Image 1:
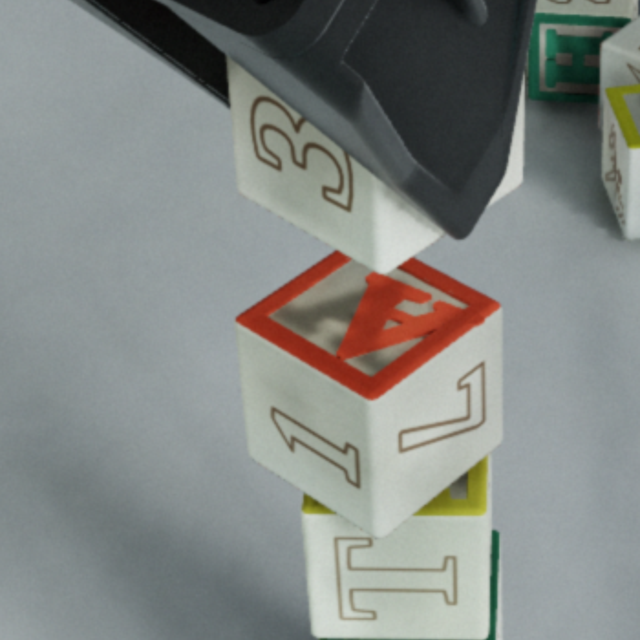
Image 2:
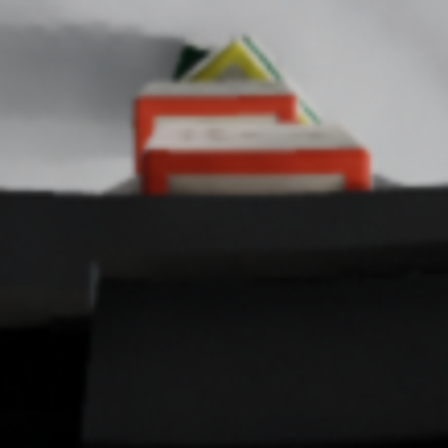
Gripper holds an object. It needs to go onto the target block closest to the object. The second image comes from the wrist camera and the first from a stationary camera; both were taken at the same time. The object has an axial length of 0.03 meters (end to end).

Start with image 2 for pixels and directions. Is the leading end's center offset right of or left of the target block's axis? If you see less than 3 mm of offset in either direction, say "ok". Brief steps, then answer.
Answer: Leading end at (250, 214), target block at (217, 175)
Gap along the axis ≈ 26.3 mm
Pushed straight on, it lands at (248, 184)
Its miss has a component of 31.6 px right
Scale that way ≈ 5.51 px/mm
Offset = 31.6 / 5.51 = 5.7 mm
Answer: Right

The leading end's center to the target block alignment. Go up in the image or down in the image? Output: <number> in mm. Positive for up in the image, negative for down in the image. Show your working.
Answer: Leading end at (250, 214), target block at (217, 175)
Gap along the axis ≈ 26.3 mm
Pushed straight on, it lands at (248, 184)
Its miss has a component of 8.8 px down in the image
Scale that way ≈ 5.24 px/mm
Offset = 8.8 / 5.24 = 1.7 mm
Answer: 1.7
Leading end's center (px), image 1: (380, 190)
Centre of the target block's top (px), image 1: (368, 309)
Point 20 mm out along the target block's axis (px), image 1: (362, 205)
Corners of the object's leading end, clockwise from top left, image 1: (233, 195), (378, 110), (526, 185), (382, 281)
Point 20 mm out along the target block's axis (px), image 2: (214, 196)
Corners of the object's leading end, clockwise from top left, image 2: (155, 122), (346, 121), (345, 300), (155, 301)
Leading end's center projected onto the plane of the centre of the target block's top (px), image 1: (387, 330)

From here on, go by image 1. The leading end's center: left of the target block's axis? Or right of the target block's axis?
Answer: Right

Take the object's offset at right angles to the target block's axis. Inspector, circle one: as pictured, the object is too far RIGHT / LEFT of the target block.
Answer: Right
